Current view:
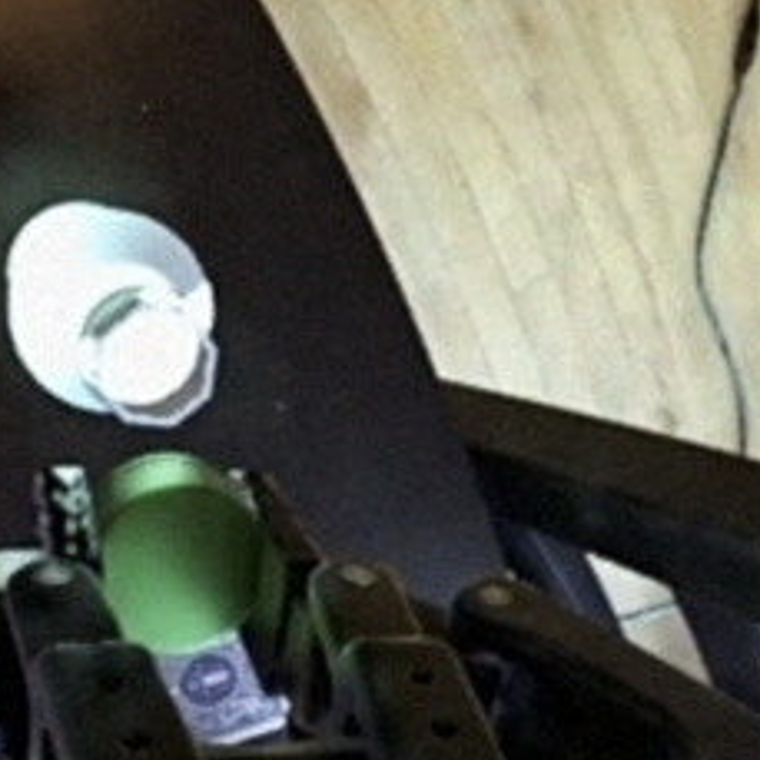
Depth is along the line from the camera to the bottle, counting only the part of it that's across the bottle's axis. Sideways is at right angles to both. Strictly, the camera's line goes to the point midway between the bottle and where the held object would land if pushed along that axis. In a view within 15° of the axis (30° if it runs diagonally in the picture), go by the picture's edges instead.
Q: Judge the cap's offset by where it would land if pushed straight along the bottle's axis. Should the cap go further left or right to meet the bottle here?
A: right
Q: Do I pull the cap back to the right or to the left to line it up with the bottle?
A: right
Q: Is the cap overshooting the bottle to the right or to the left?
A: left
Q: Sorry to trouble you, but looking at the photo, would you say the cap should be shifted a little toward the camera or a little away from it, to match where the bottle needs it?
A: toward
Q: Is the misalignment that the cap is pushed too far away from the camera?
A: Yes
